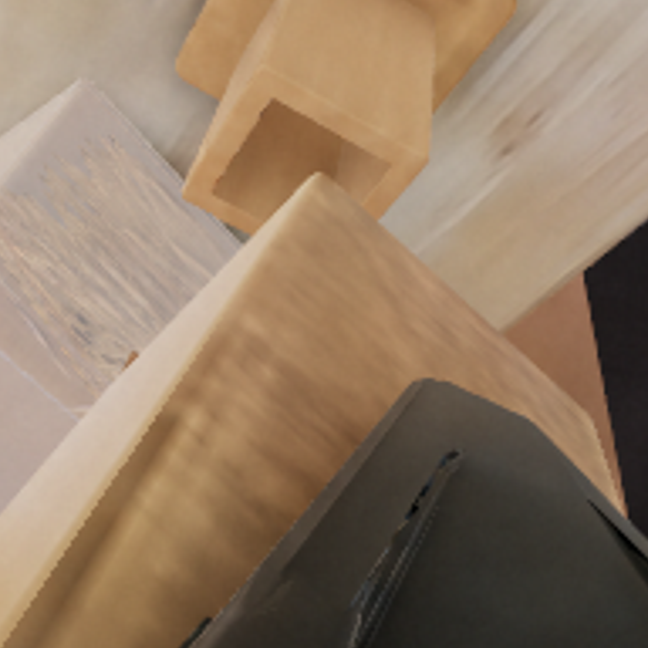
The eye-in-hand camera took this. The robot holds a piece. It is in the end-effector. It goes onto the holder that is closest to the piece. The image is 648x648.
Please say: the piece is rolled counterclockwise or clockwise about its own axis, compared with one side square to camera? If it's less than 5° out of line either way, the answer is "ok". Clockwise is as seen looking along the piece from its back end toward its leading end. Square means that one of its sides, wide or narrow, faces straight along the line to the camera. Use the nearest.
clockwise
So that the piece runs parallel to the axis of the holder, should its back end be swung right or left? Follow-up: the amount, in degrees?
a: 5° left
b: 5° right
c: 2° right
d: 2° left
b
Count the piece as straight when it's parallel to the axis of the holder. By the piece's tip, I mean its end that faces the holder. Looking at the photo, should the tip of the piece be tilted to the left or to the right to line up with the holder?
To the left.
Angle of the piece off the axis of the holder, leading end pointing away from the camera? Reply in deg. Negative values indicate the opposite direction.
+22
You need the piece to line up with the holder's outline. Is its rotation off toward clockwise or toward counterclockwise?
It's off toward clockwise.
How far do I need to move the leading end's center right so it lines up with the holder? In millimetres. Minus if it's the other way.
-10.9
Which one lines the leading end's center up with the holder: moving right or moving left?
left
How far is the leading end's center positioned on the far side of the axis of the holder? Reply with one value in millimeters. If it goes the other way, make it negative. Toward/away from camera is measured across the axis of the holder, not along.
+0.6
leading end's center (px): (331, 404)
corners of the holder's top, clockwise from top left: (260, 60), (434, 160), (329, 281), (175, 198)
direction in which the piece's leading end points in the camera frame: [0.23, -0.24, 0.94]
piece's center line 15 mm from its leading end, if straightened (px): (315, 514)
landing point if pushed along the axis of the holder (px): (362, 196)
